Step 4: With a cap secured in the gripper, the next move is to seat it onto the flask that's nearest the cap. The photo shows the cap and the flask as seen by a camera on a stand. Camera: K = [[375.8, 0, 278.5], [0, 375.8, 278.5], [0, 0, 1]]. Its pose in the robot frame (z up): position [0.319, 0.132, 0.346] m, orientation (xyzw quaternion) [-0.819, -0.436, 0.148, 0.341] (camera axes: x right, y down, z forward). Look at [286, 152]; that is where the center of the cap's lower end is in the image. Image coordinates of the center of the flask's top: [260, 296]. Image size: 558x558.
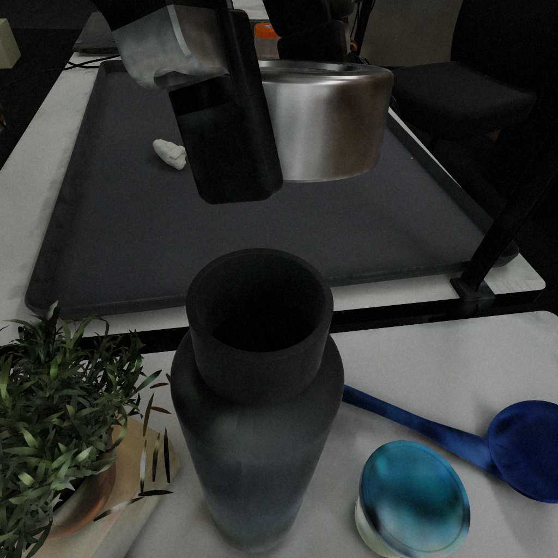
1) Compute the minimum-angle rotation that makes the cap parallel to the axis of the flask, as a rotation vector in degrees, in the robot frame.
[6, 12, 0]
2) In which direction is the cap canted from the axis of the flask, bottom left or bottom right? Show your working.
Bottom at [286, 152]
20 mm back along its center line: [289, 79]
If it were straight, that would be at [291, 83]
The difference has a component of 2.2 px left
At about 3.67 px/mm, that's 2.2 / 3.67 = 0.6 mm
Its tail end leans asin(0.6 / 20) = 2° that way, so its bottom points right
=> Right
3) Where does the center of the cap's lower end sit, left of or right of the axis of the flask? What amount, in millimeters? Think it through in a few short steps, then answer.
Bottom at [286, 152], flask at [260, 296]
Gap along the axis ≈ 36.6 mm
Pushed straight on, it lands at [279, 243]
Its miss has a component of 15.9 px right
Scale that way ≈ 2.84 px/mm
Offset = 15.9 / 2.84 = 5.6 mm
=> Right, 5.6 mm
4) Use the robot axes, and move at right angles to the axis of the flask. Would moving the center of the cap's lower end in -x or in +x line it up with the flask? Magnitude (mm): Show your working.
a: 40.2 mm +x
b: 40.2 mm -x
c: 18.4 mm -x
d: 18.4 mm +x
Move right ≈ -5.6 mm, along [0.59, 0.80, 0.00]
Move away from the camera ≈ -27.1 mm, along [-0.80, 0.59, 0.00]
x: -5.6 × 0.59 + -27.1 × -0.8 = 18.4 mm
=> d
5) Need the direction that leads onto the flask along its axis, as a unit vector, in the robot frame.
[0.00, 0.00, -1.00]
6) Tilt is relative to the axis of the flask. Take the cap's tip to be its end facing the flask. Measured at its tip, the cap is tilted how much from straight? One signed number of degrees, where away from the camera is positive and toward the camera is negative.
-13°
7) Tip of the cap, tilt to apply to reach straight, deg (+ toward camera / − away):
-13°
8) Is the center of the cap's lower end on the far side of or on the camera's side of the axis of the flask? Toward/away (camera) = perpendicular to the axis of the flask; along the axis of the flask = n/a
Far side
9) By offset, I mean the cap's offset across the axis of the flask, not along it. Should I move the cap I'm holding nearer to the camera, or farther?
I should move it nearer.
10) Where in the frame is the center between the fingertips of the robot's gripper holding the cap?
[295, 180]
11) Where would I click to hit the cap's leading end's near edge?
[286, 183]
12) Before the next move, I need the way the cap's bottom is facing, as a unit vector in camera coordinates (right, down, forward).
[-0.03, 0.83, 0.55]
